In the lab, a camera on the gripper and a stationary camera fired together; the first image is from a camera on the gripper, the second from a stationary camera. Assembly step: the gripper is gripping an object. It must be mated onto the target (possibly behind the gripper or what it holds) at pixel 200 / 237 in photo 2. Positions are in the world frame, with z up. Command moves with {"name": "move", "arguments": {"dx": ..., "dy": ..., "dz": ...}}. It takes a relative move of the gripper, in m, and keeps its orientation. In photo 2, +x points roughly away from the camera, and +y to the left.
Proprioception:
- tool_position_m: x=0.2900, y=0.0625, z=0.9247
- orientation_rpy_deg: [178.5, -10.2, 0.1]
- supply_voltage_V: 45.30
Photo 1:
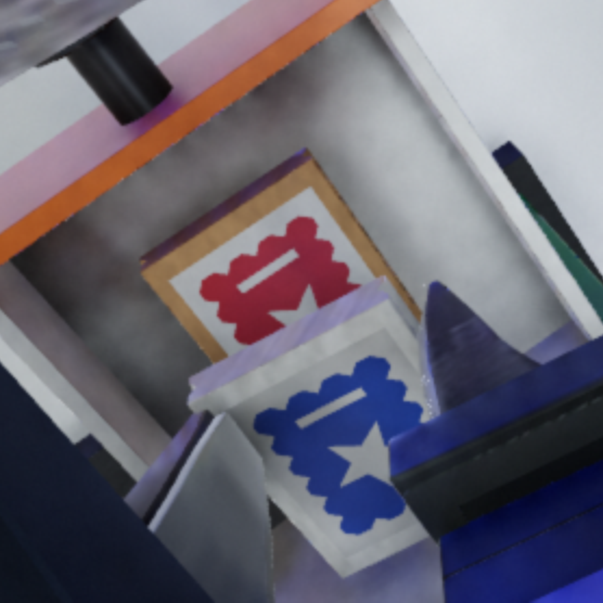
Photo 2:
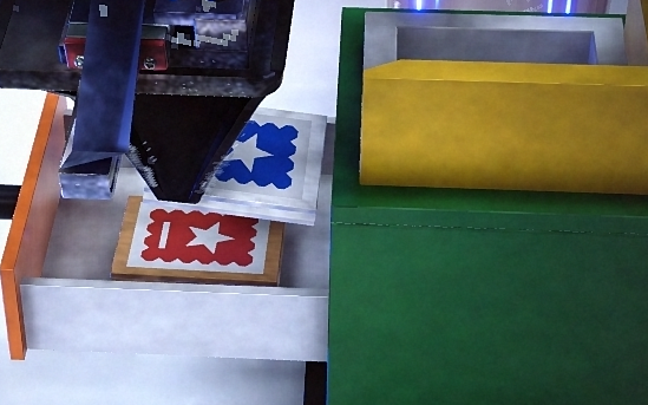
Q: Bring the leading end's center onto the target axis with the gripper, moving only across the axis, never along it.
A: {"name": "move", "arguments": {"dx": -0.0012, "dy": 0.0092, "dz": 0.0000}}
